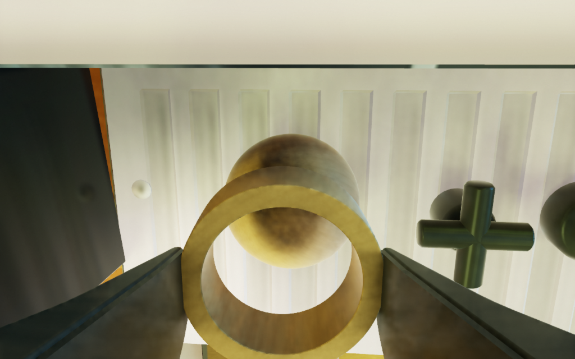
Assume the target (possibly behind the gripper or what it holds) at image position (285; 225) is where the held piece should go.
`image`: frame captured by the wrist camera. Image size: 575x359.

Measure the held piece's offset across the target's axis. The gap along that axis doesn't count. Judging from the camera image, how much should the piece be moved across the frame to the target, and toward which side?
1 mm toward the left
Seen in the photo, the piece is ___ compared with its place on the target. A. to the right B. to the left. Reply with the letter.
A
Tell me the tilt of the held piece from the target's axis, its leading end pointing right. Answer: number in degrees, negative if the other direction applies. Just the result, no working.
-5
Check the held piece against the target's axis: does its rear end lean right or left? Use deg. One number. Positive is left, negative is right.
-5
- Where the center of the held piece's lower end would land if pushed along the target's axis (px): (287, 229)
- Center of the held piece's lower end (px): (282, 252)
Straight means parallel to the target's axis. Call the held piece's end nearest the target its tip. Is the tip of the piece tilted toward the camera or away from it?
away
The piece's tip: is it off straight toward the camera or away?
Away, by 2°.
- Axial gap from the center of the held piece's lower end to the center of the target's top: 14 mm
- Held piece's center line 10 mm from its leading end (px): (282, 272)
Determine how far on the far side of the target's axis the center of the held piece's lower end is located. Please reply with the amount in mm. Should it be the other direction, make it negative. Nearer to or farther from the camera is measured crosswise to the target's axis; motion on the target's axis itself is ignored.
1
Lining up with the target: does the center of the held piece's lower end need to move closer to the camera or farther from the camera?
Closer
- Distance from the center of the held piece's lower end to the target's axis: 1 mm
